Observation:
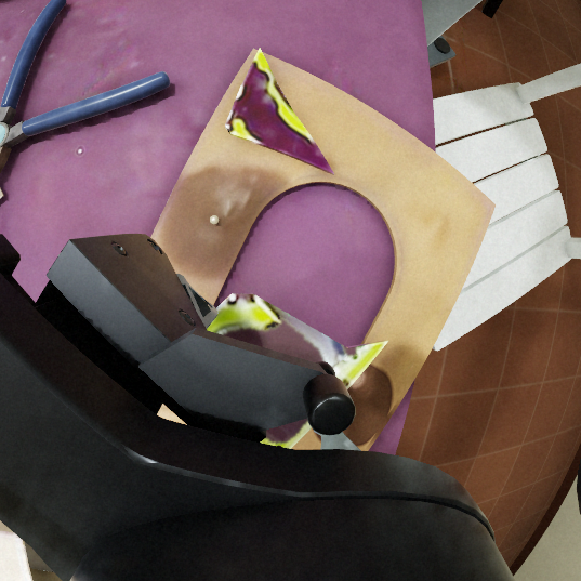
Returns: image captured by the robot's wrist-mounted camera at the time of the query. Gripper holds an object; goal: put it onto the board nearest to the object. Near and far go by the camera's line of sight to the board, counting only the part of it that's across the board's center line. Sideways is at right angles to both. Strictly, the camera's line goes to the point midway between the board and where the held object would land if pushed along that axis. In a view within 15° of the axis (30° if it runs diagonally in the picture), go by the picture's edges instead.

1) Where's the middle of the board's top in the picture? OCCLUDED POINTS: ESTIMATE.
(298, 318)

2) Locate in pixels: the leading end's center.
(259, 371)

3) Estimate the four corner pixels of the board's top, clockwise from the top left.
(253, 47), (496, 204), (315, 519), (79, 434)

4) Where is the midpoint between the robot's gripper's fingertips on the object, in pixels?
(260, 378)

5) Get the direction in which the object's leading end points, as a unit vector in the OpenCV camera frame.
[-0.14, -0.12, 0.98]

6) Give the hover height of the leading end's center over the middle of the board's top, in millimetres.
31 mm

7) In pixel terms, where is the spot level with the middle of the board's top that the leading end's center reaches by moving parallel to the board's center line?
(254, 348)

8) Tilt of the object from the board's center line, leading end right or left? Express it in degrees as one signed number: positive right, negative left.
-8

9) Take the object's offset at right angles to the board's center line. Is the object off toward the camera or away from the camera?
away from the camera

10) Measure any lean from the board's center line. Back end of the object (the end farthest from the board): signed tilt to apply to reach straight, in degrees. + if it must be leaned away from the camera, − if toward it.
4°

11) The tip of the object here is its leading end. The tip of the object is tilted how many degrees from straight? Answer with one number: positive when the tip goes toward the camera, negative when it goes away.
-4°

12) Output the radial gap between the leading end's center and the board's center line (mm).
27 mm
